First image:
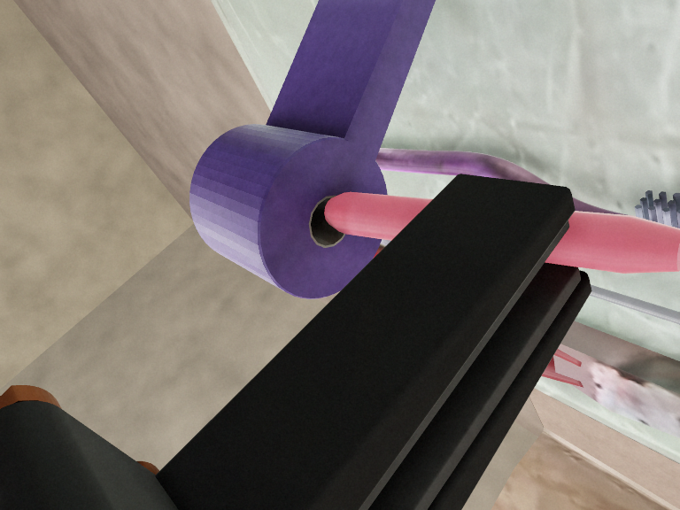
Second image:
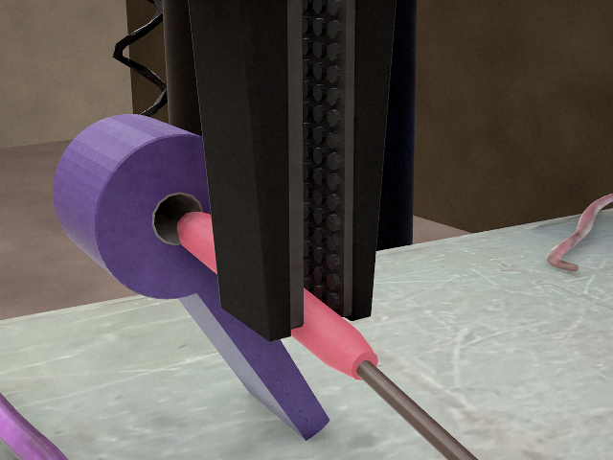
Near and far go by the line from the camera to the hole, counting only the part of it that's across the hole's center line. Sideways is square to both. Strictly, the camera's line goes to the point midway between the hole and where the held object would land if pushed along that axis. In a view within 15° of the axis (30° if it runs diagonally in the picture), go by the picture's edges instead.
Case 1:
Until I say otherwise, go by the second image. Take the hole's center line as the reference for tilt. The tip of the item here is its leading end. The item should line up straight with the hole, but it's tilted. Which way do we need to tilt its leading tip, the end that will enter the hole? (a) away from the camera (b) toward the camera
a
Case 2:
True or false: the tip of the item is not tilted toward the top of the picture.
False
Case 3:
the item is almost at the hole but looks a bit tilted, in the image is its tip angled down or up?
its tip is angled up.
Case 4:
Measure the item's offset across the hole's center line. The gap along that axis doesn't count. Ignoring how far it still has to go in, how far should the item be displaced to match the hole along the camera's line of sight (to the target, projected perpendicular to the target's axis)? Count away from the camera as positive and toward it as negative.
-3 mm
